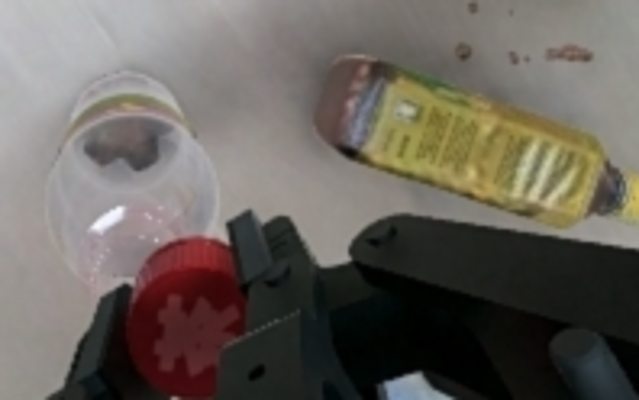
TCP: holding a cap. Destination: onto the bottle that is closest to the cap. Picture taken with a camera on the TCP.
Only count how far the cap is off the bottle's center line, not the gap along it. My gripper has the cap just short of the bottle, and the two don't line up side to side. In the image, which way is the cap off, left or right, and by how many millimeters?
Right, 12.5 mm
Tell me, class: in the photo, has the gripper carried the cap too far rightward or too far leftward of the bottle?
It has carried it too far rightward.
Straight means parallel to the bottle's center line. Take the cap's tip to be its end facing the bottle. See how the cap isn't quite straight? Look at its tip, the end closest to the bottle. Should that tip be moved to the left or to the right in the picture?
Left
